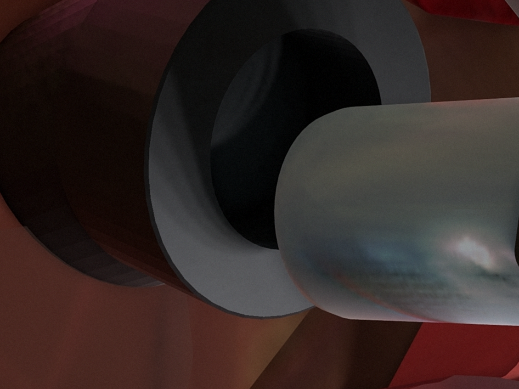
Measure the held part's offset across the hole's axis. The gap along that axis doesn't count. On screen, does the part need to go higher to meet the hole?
Yes
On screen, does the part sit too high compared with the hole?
No
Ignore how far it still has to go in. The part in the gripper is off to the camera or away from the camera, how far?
Away from the camera, 10 mm.
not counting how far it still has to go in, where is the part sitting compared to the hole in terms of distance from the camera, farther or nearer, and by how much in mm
farther, 10 mm
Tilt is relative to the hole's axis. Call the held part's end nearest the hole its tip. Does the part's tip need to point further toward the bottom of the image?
No
